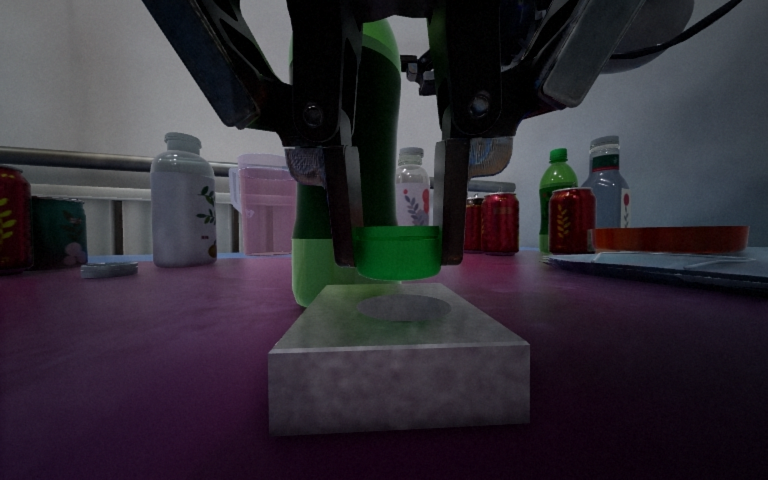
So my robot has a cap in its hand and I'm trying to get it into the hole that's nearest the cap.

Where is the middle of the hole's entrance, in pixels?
(403, 305)
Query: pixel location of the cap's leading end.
(398, 273)
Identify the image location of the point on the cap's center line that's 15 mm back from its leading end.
(397, 230)
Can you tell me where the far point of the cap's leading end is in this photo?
(398, 267)
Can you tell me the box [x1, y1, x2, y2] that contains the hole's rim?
[356, 294, 451, 321]
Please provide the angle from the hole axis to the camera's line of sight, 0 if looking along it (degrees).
74°
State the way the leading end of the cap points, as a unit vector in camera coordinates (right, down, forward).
[0.02, 1.00, 0.04]
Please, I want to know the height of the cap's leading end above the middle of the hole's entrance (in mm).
9.1 mm
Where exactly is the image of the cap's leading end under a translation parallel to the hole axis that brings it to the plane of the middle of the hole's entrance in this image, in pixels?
(398, 299)
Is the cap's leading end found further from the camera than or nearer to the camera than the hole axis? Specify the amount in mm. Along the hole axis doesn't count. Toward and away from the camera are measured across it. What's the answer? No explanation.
further, 7.0 mm
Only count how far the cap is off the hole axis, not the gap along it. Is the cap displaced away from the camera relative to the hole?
Yes
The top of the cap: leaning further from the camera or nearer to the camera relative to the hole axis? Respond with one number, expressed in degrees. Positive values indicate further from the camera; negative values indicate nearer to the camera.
-1
